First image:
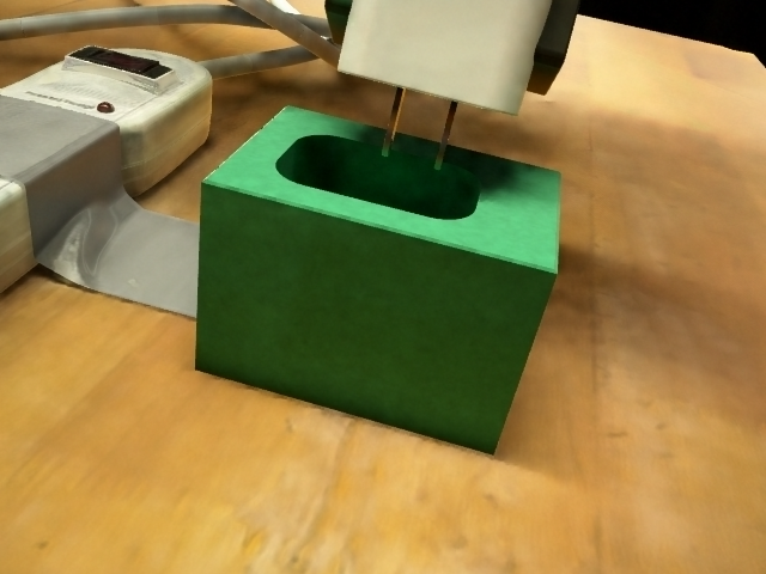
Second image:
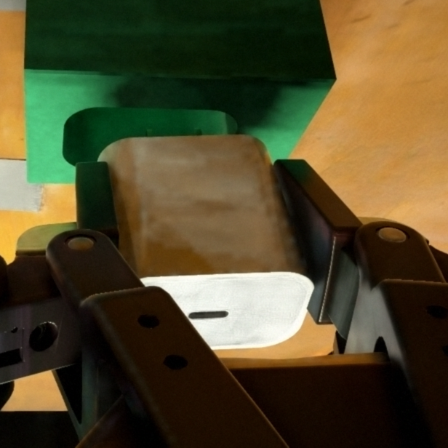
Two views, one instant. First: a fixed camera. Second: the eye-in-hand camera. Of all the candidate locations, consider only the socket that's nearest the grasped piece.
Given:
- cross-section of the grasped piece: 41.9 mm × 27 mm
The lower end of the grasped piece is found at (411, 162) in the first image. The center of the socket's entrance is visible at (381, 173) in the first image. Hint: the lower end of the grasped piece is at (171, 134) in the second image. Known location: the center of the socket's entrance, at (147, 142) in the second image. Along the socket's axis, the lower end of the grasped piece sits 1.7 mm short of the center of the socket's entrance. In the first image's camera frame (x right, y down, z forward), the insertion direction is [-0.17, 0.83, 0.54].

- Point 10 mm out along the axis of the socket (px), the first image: (388, 133)
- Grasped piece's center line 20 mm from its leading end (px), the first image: (432, 77)
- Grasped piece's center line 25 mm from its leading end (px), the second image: (185, 202)
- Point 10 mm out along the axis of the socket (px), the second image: (149, 173)
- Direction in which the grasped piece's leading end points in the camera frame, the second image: [-0.06, -0.73, 0.68]
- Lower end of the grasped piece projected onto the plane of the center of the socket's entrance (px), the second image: (171, 129)
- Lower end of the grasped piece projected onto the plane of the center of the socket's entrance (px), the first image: (409, 169)
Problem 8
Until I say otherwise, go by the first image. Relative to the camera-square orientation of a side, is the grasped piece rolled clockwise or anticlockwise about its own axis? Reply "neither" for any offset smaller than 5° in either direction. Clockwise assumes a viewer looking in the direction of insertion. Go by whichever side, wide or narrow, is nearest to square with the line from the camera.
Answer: neither
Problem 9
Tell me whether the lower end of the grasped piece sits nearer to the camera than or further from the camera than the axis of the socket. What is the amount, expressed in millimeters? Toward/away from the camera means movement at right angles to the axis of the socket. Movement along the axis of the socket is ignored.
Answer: 6 mm further
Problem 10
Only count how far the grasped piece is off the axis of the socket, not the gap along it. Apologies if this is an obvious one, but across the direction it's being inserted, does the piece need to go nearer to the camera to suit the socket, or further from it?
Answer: nearer
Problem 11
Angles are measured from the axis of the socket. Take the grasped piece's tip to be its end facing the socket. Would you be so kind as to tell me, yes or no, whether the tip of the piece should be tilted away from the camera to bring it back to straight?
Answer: Yes
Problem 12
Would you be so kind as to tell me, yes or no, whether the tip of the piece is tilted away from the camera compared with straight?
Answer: No
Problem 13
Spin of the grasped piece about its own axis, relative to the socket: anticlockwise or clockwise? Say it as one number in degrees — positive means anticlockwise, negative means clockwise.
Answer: +3.0
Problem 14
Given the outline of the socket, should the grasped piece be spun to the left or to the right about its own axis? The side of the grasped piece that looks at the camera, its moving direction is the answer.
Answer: Left
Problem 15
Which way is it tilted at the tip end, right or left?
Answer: left
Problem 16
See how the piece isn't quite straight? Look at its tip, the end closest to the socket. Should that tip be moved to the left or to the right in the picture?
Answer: Right
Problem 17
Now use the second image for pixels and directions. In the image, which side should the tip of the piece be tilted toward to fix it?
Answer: Right
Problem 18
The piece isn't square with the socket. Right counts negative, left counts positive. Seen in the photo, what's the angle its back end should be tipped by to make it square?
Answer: 4.2°
